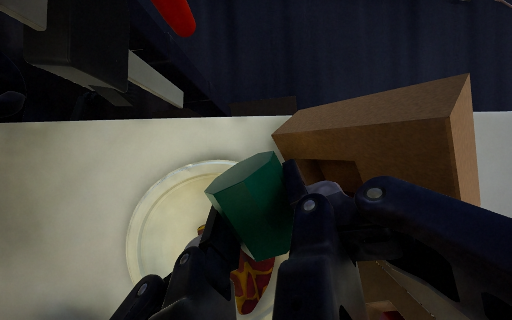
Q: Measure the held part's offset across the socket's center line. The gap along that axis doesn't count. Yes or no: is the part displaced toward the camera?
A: Yes
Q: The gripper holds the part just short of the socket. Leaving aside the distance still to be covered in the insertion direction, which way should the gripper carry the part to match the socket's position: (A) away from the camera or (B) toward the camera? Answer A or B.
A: A
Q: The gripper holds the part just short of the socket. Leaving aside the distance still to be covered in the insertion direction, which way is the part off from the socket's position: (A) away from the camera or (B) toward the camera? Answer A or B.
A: B
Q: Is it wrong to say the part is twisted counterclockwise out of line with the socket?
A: No
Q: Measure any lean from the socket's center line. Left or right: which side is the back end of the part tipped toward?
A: Left
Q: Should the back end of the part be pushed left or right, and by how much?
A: Right, 6°
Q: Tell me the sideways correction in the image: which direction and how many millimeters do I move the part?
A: Right, 24 mm
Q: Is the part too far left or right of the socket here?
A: left
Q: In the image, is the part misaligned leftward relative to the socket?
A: Yes
